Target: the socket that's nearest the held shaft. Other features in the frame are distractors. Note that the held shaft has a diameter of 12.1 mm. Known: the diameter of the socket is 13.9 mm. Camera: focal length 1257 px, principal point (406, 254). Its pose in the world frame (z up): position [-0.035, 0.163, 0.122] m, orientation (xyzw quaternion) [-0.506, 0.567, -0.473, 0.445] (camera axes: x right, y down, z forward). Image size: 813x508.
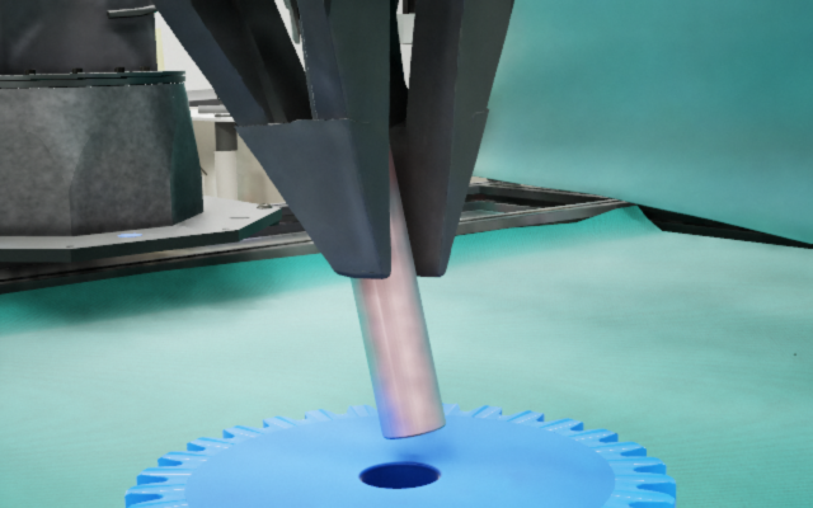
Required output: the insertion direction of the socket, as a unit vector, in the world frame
[0.00, 0.00, -1.00]
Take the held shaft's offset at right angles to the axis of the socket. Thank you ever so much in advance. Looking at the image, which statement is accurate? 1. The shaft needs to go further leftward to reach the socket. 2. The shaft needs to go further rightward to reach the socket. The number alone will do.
1
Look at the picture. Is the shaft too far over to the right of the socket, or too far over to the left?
right
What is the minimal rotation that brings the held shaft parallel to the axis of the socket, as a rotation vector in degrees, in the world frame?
[9, -8, 0]
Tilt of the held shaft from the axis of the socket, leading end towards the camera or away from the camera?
Towards
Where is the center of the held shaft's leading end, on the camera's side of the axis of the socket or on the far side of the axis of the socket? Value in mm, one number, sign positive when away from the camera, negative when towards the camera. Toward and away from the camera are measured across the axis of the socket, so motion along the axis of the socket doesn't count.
+8
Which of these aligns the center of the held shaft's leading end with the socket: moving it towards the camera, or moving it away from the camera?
Towards
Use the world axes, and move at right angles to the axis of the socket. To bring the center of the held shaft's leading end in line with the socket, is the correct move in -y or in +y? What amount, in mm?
+y, 4 mm
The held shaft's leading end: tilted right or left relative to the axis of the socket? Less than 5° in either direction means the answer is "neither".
Right
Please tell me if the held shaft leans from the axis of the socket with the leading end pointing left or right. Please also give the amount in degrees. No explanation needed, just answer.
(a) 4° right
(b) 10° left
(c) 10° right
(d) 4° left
c
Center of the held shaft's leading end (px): (414, 431)
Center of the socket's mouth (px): (400, 474)
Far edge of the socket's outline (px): (399, 462)
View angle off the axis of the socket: 71°
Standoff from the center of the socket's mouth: 6 mm
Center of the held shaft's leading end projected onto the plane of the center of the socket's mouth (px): (415, 460)
